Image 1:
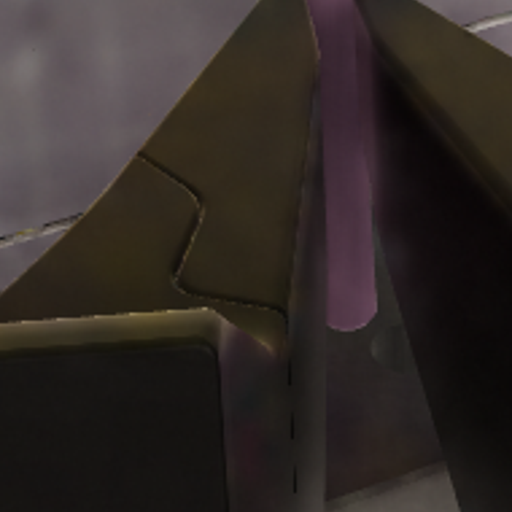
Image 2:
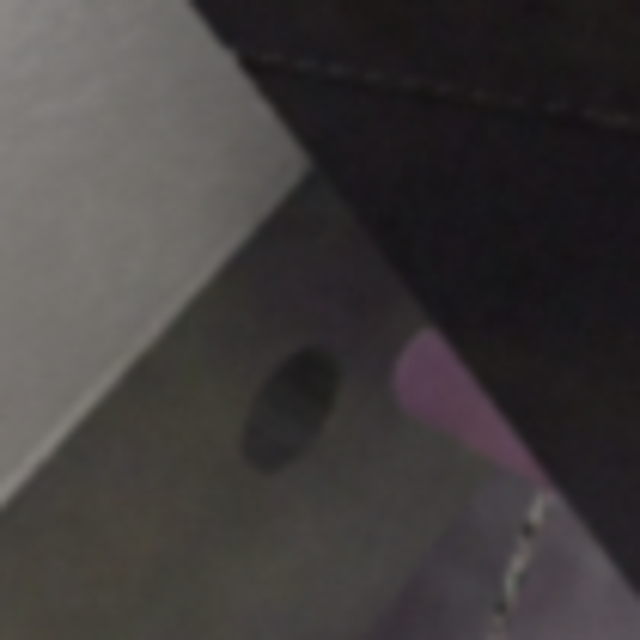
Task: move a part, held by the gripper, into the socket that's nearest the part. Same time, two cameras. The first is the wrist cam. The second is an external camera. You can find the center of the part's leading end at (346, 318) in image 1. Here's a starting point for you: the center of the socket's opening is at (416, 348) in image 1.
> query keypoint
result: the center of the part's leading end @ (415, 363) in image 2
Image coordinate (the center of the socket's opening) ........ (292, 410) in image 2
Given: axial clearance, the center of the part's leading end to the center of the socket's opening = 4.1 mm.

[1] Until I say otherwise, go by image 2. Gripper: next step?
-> Shift the part 6 mm down in the image and 3 mm closer to the camera. Then guide it straight in.

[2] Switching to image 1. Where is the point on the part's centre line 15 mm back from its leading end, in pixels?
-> (336, 151)

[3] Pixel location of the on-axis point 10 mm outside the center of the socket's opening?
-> (409, 238)

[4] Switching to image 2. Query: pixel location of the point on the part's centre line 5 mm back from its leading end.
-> (483, 400)

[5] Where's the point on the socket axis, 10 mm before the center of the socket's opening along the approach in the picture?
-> (425, 490)

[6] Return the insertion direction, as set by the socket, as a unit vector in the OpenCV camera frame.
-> [-0.77, -0.42, 0.48]

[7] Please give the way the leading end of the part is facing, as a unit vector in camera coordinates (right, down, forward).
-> [-0.77, -0.41, 0.49]

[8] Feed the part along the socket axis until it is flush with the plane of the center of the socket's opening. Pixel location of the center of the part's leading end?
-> (363, 334)

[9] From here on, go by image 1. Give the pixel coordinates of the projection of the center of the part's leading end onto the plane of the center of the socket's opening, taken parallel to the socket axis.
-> (349, 364)
